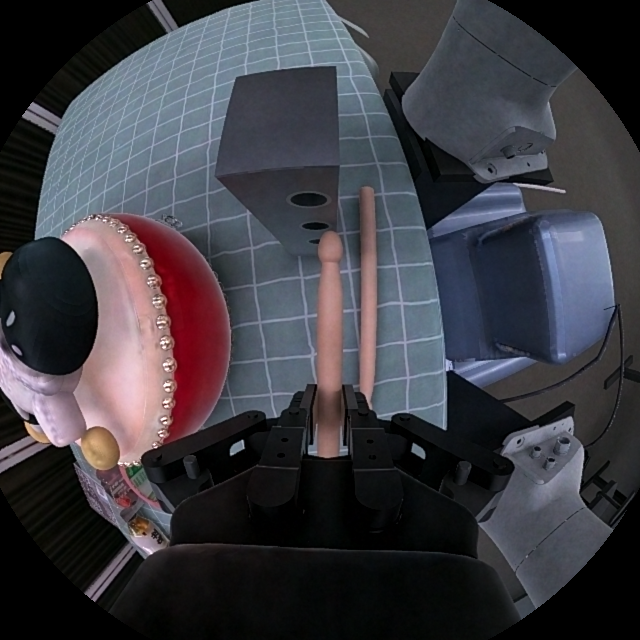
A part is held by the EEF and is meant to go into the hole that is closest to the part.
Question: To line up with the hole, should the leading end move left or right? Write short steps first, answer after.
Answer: Leading end at (330, 231), hole at (315, 226)
Gap along the axis ≈ 3.6 mm
Pushed straight in, it lands at (330, 225)
Its miss has a component of 15.0 px right
Scale that way ≈ 1.73 px/mm
Offset = 15.0 / 1.73 = 8.7 mm
Answer: Left
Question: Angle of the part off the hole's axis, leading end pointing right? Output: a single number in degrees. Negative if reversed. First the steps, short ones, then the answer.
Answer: Leading end at (330, 231)
50 mm back along its center line: (330, 318)
If it were straight, that would be at (330, 318)
The difference has a component of 0.3 px right
At about 1.76 px/mm, that's 0.3 / 1.76 = 0.2 mm
Its back end leans asin(0.2 / 50) = 0° that way
Answer: 0
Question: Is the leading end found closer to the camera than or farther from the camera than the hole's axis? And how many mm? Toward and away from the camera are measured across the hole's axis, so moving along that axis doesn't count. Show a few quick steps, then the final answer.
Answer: Leading end at (330, 231), hole at (315, 226)
Gap along the axis ≈ 3.6 mm
Pushed straight in, it lands at (330, 225)
Its miss has a component of 1.1 px closer to the camera
Scale that way ≈ 0.49 px/mm
Offset = 1.1 / 0.49 = 2.2 mm
Answer: 2.2 mm closer
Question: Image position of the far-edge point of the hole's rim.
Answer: (315, 229)
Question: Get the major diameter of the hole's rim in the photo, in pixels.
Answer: 27
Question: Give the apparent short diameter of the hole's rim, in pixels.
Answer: 8
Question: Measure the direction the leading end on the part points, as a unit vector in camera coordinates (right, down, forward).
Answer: [0.00, -0.99, -0.12]
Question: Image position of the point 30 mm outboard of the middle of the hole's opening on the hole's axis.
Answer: (315, 276)
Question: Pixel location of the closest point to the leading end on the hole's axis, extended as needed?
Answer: (315, 232)
